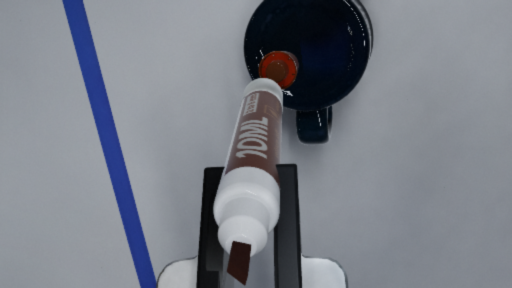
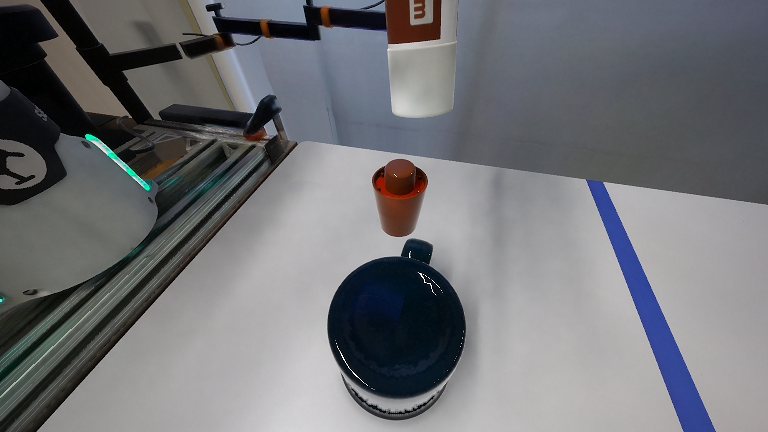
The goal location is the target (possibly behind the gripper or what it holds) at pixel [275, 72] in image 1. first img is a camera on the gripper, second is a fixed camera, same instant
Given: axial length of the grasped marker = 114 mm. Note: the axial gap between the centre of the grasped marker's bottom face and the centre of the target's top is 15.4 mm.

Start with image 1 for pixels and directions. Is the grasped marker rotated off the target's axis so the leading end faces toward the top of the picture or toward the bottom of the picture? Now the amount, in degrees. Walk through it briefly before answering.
Leading end at (263, 96)
50 mm back along its center line: (256, 145)
If it were straight, that would be at (232, 124)
The difference has a component of 20.4 px toward the bottom of the picture
At about 2.81 px/mm, that's 20.4 / 2.81 = 7.3 mm
Its back end leans asin(7.3 / 50) = 8° that way, so its leading end points toward the top of the picture
Answer: Up, 8°

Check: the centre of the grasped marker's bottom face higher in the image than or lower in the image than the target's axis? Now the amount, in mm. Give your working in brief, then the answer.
Leading end at (263, 96), target at (275, 72)
Gap along the axis ≈ 15.4 mm
Pushed straight on, it lands at (269, 90)
Its miss has a component of 18.7 px toward the bottom of the picture
Scale that way ≈ 2.09 px/mm
Offset = 18.7 / 2.09 = 8.9 mm
Answer: Lower, 8.9 mm

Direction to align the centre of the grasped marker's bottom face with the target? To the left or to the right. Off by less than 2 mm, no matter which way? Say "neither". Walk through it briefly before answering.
Leading end at (263, 96), target at (275, 72)
Gap along the axis ≈ 15.4 mm
Pushed straight on, it lands at (269, 90)
Its miss has a component of 5.5 px to the left
Scale that way ≈ 2.06 px/mm
Offset = 5.5 / 2.06 = 2.7 mm
Answer: Right

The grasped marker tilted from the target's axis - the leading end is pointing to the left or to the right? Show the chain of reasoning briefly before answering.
Leading end at (263, 96)
50 mm back along its center line: (256, 145)
If it were straight, that would be at (232, 124)
The difference has a component of 22.3 px to the right
At about 2.84 px/mm, that's 22.3 / 2.84 = 7.9 mm
Its back end leans asin(7.9 / 50) = 9° that way, so its leading end points to the left
Answer: Left
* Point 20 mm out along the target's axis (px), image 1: (267, 78)
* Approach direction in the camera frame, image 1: [0.22, -0.29, 0.93]
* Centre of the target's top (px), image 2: (400, 166)
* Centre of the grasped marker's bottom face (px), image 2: (422, 109)
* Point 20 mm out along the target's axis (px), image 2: (402, 104)
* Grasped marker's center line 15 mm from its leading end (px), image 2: (421, 48)
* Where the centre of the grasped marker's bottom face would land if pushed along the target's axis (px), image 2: (417, 154)
